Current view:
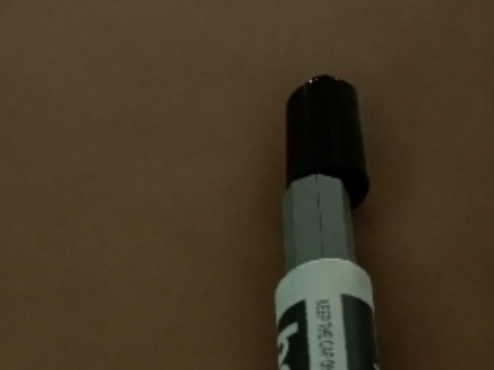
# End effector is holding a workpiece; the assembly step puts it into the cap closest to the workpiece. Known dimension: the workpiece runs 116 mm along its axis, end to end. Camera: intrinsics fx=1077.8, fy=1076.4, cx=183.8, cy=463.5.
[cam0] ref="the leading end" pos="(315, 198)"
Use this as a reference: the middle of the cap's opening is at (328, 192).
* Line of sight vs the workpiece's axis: 45 degrees
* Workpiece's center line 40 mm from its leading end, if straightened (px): (325, 365)

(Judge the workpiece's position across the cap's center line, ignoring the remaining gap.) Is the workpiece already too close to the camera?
Yes
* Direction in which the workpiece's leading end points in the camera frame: [0.01, -0.85, 0.53]
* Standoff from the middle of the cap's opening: 4 mm

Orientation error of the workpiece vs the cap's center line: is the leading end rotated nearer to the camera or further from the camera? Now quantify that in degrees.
Further, 5 degrees

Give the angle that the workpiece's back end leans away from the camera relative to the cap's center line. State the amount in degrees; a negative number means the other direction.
-5
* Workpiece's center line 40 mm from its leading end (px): (327, 353)
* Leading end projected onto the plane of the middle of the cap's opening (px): (314, 182)
